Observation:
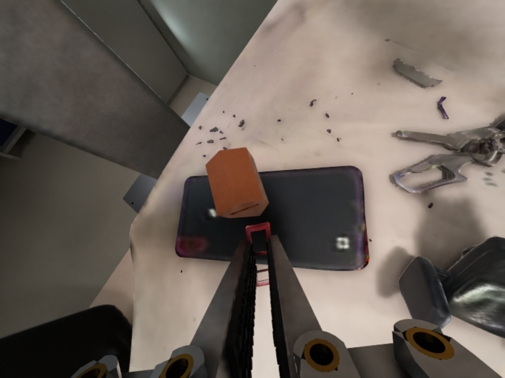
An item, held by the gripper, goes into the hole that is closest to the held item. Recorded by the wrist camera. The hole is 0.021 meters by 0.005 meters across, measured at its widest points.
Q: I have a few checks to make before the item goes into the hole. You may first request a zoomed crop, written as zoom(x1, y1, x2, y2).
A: zoom(190, 190, 310, 310)
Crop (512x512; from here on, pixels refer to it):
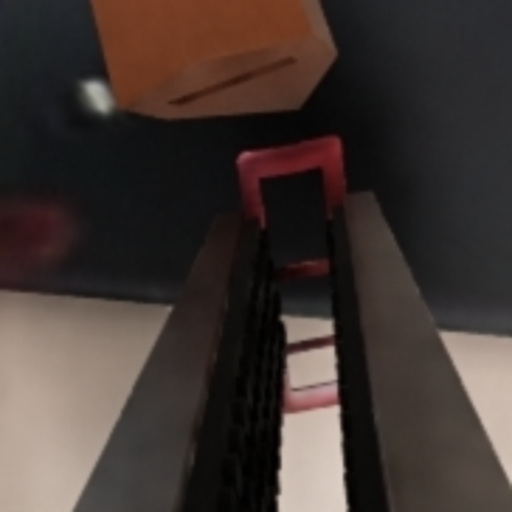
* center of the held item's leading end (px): [287, 143]
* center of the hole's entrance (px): [232, 82]
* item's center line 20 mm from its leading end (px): [311, 274]
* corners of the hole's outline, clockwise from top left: [166, 102], [291, 56], [299, 61], [178, 106]
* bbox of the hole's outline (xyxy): [166, 56, 299, 106]
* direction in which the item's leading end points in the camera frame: [-0.18, -0.98, 0.09]
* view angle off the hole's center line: 77°
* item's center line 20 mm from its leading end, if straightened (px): [328, 276]
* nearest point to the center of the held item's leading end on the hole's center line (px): [253, 151]
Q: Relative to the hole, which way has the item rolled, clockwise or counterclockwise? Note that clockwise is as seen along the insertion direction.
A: clockwise
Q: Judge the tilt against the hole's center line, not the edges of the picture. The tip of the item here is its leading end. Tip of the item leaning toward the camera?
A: Yes
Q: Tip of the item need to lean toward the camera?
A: No
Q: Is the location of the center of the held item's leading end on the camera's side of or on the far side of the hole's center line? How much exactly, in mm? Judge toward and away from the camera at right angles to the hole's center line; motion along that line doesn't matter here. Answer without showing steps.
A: 2.7 mm to the far side
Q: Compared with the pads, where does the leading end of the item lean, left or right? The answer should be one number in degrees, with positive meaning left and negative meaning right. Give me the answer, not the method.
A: 1
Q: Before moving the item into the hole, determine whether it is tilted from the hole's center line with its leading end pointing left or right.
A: right
